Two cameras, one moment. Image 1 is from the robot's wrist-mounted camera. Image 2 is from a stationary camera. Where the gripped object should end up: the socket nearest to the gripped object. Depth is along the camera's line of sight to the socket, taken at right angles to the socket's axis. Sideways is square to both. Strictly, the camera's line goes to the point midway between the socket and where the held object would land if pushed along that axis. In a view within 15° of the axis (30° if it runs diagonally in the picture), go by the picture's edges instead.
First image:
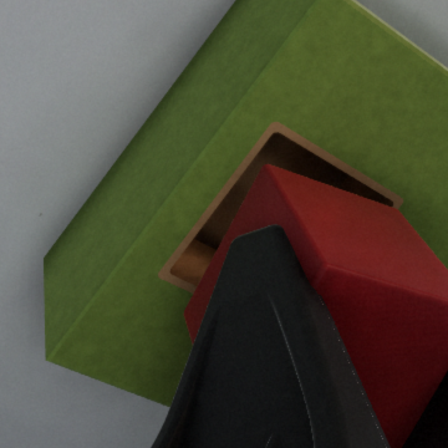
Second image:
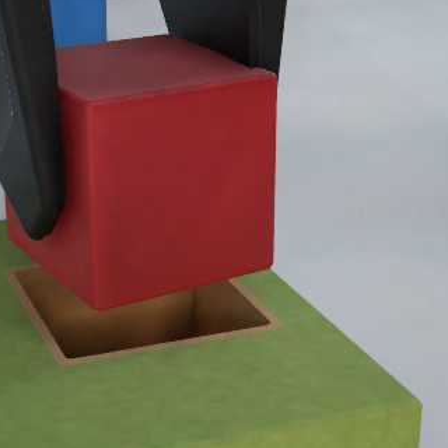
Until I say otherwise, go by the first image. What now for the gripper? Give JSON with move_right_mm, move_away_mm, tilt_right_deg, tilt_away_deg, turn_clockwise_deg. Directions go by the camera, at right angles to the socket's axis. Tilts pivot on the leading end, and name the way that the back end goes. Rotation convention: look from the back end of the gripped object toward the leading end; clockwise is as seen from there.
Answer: {"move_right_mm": 0.6, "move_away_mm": 0.0, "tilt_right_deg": 0, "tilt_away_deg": 0, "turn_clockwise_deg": 10}
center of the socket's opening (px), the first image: [286, 236]
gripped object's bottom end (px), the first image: [293, 258]
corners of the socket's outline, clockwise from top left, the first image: [275, 130], [395, 202], [296, 332], [167, 272]
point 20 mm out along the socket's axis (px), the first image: [323, 308]
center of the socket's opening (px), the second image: [136, 296]
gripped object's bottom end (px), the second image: [136, 254]
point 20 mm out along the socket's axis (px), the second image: [134, 167]
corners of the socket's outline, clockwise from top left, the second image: [12, 271], [192, 245], [273, 324], [66, 359]
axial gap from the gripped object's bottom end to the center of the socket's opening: 0.64 cm
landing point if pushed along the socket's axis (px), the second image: [137, 294]
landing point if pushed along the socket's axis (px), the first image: [283, 237]
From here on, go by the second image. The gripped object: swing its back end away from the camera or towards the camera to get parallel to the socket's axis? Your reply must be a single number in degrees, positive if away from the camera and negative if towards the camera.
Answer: 0
